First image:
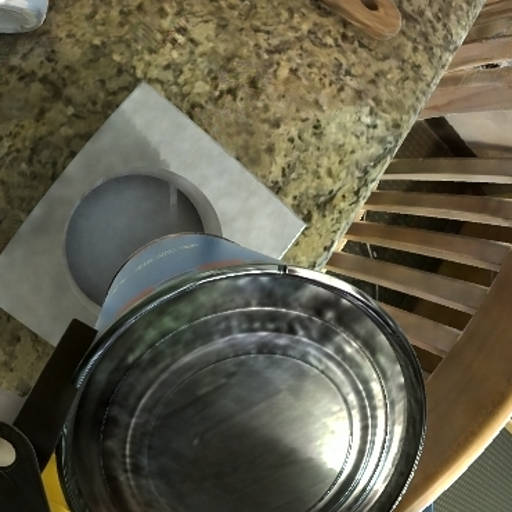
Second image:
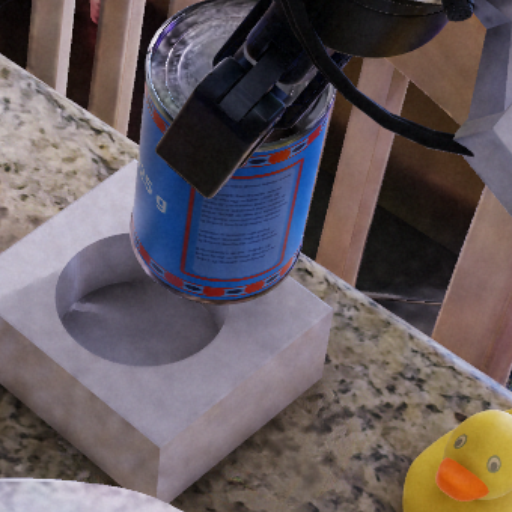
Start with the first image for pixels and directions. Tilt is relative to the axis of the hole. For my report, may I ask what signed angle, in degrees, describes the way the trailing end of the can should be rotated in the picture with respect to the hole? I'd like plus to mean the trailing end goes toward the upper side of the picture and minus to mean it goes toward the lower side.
+2°

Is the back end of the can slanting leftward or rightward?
It slants leftward.

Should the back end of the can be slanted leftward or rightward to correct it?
It should be slanted rightward.

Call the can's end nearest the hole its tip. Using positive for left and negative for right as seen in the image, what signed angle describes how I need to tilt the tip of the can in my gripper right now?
7°

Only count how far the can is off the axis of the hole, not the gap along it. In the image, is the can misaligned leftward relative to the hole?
No

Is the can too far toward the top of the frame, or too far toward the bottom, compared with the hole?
Too far toward the bottom

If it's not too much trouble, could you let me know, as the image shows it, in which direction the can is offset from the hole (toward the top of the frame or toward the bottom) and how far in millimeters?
Toward the bottom of the frame, 30 mm

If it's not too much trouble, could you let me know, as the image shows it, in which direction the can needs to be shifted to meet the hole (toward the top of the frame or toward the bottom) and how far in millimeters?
Toward the top of the frame, 30 mm
